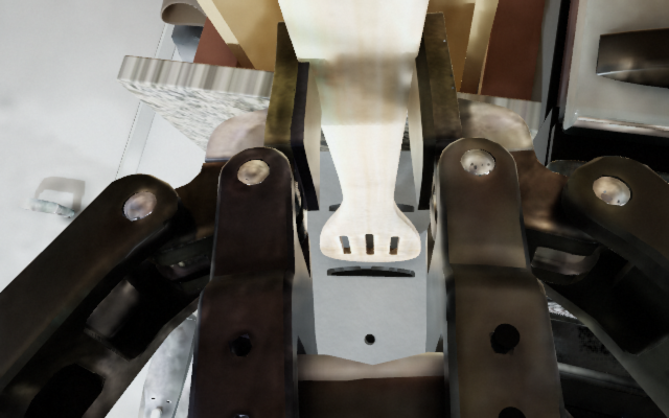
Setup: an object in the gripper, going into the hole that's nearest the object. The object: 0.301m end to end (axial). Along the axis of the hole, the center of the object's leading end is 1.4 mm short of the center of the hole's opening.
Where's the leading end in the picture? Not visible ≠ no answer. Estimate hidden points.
(370, 259)

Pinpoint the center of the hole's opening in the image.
(370, 271)

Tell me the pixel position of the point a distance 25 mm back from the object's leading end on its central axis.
(370, 251)

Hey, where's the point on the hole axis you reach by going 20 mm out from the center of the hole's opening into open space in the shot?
(369, 268)

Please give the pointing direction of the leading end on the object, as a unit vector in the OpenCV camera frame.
[0.08, 0.29, 0.95]

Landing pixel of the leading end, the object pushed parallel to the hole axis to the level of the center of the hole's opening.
(370, 259)

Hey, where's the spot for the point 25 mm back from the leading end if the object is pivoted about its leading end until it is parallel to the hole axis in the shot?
(369, 254)

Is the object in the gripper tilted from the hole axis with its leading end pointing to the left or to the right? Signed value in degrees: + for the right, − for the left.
-1

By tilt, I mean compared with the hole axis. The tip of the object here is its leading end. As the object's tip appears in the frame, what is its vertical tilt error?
Tip tilted down

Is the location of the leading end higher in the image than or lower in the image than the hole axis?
Higher
